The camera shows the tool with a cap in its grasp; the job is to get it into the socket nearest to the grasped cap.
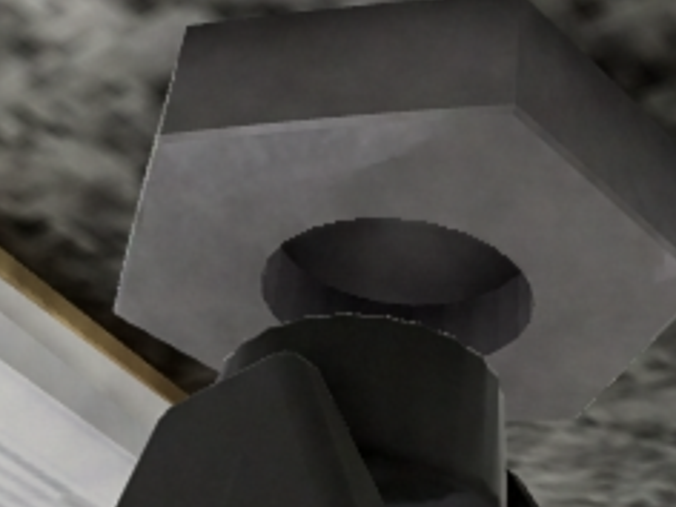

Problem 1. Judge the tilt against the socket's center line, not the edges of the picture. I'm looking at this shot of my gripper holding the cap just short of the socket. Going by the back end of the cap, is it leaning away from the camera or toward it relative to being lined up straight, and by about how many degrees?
Toward the camera, 3°

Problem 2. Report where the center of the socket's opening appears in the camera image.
(397, 298)

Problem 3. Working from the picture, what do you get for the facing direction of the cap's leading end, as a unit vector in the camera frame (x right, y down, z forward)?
[0.02, -0.87, 0.48]

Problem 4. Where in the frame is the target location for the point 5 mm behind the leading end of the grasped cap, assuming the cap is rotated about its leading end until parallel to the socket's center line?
(354, 442)

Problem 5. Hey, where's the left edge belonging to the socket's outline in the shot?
(259, 285)

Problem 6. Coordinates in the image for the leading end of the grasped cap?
(359, 391)

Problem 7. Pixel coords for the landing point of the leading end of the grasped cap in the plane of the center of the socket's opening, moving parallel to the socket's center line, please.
(375, 249)

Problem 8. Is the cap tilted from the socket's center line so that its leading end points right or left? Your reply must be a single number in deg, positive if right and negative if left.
-3

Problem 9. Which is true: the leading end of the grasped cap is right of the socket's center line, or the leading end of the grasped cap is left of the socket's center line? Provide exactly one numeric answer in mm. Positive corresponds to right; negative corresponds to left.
-3

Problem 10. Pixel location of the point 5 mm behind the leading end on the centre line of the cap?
(357, 440)

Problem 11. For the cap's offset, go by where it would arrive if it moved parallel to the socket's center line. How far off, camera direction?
8 mm too close to the camera.

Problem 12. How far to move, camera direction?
8 mm away from the camera.
